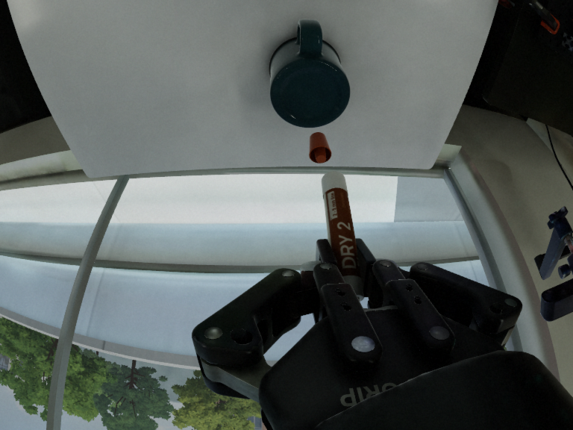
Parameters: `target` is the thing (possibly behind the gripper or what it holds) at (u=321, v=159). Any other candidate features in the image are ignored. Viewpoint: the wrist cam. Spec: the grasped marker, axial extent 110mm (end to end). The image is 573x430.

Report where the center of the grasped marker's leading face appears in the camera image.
(333, 179)

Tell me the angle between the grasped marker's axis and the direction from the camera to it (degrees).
45

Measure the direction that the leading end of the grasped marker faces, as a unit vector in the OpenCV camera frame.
[0.00, -0.79, 0.61]

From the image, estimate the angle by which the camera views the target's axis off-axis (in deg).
41

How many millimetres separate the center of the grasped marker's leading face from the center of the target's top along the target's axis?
28.5 mm

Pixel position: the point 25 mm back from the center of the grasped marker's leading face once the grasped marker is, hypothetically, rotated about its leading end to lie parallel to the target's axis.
(337, 205)

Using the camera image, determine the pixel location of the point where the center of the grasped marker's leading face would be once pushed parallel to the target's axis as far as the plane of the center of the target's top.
(328, 154)

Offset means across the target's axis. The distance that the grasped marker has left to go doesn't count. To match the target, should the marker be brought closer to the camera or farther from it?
Farther

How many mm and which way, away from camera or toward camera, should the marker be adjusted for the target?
3.9 mm away from the camera.

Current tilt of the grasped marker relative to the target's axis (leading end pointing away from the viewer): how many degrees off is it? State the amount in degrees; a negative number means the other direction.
1

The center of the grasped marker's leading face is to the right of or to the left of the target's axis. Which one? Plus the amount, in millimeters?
6.4 mm right

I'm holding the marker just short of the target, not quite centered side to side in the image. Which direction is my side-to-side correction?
Leftward.
